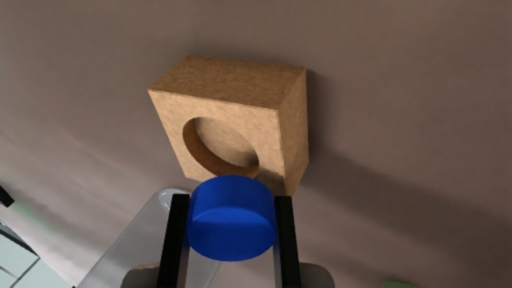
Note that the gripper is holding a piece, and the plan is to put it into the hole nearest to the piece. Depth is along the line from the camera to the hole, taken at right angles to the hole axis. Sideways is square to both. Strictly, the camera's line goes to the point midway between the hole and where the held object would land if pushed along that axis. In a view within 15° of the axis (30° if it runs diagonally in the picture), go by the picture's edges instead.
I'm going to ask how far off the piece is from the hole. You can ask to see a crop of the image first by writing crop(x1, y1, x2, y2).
crop(100, 80, 300, 280)
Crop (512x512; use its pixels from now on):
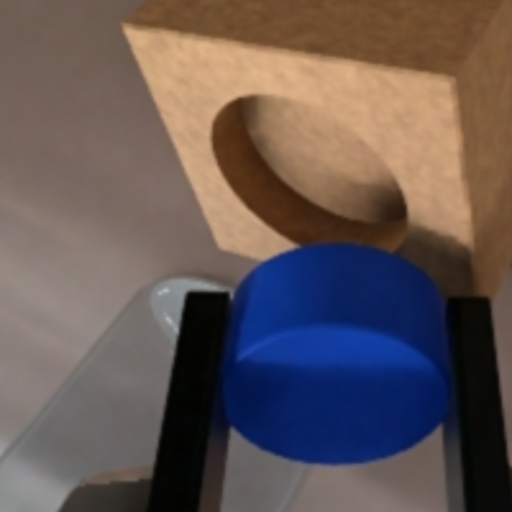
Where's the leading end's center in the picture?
(338, 320)
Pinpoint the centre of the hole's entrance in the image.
(306, 184)
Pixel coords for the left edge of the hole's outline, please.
(212, 122)
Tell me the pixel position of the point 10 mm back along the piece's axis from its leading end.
(336, 367)
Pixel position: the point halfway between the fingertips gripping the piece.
(338, 320)
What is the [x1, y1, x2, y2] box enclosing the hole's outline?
[211, 95, 408, 261]
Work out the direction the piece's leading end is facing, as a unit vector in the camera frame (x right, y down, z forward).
[-0.03, -0.62, 0.78]
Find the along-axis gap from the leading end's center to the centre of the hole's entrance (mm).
12.1
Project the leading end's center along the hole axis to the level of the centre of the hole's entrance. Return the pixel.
(368, 270)
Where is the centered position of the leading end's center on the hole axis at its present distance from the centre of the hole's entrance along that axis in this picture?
(270, 233)
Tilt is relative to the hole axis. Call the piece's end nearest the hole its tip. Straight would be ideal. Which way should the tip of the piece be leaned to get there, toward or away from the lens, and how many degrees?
Toward the lens, 19°
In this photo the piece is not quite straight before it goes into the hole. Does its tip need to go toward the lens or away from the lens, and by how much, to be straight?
Toward the lens, 19°
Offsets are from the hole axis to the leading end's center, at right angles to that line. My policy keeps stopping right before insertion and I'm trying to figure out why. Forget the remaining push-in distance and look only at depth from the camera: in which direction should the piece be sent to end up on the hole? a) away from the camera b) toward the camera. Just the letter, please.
b
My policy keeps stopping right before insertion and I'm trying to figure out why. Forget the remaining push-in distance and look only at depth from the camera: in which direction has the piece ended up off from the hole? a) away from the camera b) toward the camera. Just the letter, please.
a
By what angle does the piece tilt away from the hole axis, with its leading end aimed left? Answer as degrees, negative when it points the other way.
21
